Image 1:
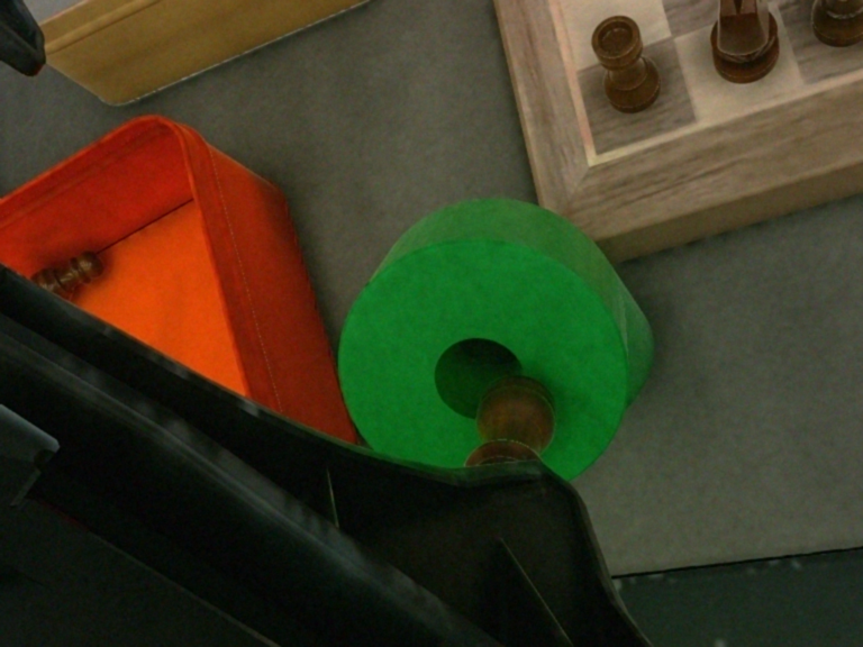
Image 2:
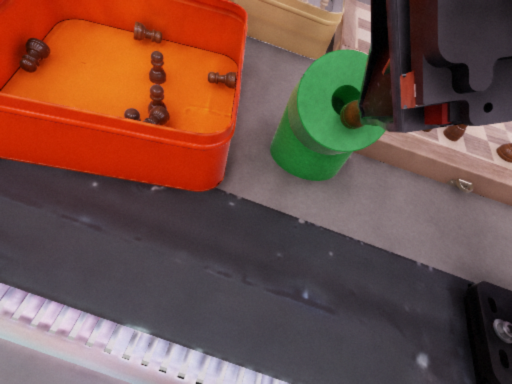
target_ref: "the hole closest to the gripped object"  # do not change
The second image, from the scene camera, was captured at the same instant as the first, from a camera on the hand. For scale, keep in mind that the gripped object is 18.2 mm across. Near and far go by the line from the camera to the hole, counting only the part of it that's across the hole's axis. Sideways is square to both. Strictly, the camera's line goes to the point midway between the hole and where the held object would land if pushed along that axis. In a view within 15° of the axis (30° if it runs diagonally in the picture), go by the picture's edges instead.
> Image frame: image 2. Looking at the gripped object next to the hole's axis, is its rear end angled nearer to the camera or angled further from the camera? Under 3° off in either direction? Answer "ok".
ok
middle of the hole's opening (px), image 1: [479, 379]
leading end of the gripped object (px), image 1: [518, 408]
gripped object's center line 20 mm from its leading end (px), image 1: [509, 453]
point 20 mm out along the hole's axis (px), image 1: [467, 421]
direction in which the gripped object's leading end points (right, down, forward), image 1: [0.18, -0.39, 0.90]
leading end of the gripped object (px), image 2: [352, 116]
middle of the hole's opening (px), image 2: [346, 101]
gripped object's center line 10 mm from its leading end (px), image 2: [358, 113]
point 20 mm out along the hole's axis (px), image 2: [358, 93]
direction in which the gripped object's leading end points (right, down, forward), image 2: [-0.07, -0.06, 1.00]
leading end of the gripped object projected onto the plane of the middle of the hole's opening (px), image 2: [351, 116]
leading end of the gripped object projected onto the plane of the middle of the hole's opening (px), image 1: [518, 404]
